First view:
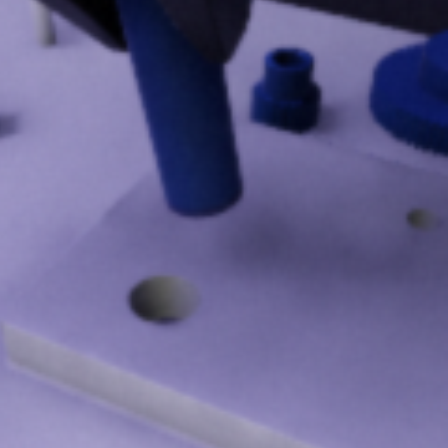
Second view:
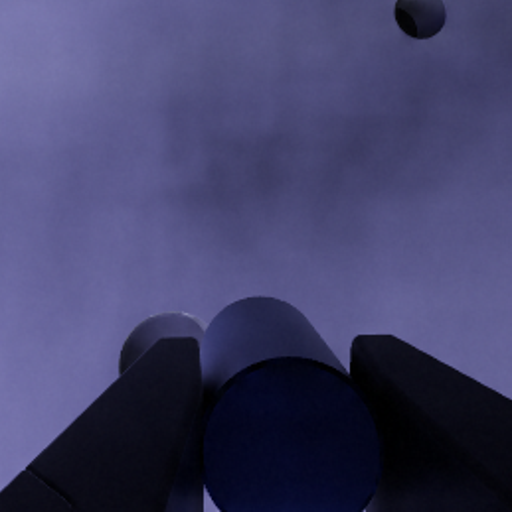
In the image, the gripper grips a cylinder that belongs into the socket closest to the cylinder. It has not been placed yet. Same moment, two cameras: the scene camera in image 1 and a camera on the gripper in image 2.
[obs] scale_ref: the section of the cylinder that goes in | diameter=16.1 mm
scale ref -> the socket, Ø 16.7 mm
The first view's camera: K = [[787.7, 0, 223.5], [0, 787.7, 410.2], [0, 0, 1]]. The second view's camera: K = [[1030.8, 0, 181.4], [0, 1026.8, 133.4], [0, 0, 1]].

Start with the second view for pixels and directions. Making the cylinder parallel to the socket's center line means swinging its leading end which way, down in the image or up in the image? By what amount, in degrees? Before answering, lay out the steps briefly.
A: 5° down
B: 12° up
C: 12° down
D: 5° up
Leading end at (260, 356)
30 mm back along its center line: (276, 403)
If it were straight, that would be at (316, 379)
The difference has a component of 24.2 px down in the image
At about 9.74 px/mm, that's 24.2 / 9.74 = 2.5 mm
Its rear end leans asin(2.5 / 30) = 5° that way, so its leading end points up in the image
So: A
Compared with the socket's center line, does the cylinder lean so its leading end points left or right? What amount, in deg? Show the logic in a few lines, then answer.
Leading end at (260, 356)
30 mm back along its center line: (276, 403)
If it were straight, that would be at (316, 379)
The difference has a component of 39.8 px left
At about 9.35 px/mm, that's 39.8 / 9.35 = 4.3 mm
Its rear end leans asin(4.3 / 30) = 8° that way, so its leading end points right
So: 8° right
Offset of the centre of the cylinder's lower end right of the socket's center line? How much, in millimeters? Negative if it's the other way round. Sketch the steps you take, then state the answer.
Leading end at (260, 356), socket at (172, 365)
Gap along the axis ≈ 28.4 mm
Pushed straight in, it lands at (225, 341)
Its miss has a component of 53.0 px right
Scale that way ≈ 6.19 px/mm
Offset = 53.0 / 6.19 = 8.6 mm
So: 8.6
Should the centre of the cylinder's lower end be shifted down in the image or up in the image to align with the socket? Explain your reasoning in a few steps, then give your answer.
Leading end at (260, 356), socket at (172, 365)
Gap along the axis ≈ 28.4 mm
Pushed straight in, it lands at (225, 341)
Its miss has a component of 23.7 px up in the image
Scale that way ≈ 6.35 px/mm
Offset = 23.7 / 6.35 = 3.7 mm
So: down
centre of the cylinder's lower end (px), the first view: (204, 195)
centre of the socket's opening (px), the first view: (165, 298)
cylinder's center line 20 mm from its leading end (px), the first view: (186, 104)
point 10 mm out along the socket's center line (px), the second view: (180, 371)
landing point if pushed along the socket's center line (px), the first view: (205, 300)
